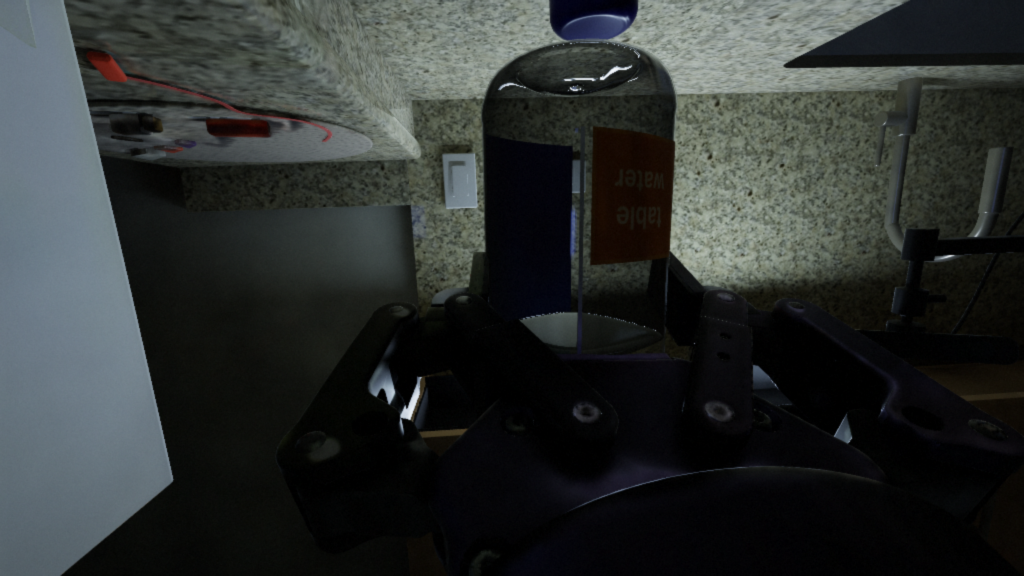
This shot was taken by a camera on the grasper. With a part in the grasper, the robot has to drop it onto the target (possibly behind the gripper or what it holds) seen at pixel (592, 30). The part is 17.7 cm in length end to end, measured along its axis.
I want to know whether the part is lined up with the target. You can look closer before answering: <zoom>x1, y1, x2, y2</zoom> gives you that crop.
<zoom>420, 0, 830, 410</zoom>
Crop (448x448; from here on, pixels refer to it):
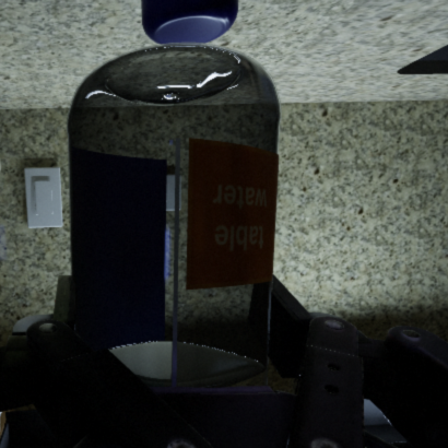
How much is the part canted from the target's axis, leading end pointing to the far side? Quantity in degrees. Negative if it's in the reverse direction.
1
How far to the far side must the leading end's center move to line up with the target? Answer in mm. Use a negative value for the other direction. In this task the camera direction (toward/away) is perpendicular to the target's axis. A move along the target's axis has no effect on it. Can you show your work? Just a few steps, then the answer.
Leading end at (171, 76), target at (189, 33)
Gap along the axis ≈ 13.2 mm
Pushed straight on, it lands at (170, 32)
Its miss has a component of 2.8 px to the near side
Scale that way ≈ 1.35 px/mm
Offset = 2.8 / 1.35 = 2.1 mm
Answer: 2.1
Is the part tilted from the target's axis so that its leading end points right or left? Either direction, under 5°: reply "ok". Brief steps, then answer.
Leading end at (171, 76)
50 mm back along its center line: (168, 230)
If it were straight, that would be at (172, 230)
The difference has a component of 3.3 px left
At about 2.89 px/mm, that's 3.3 / 2.89 = 1.1 mm
Its back end leans asin(1.1 / 50) = 1° that way, so its leading end points right
Answer: ok
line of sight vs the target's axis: 68°
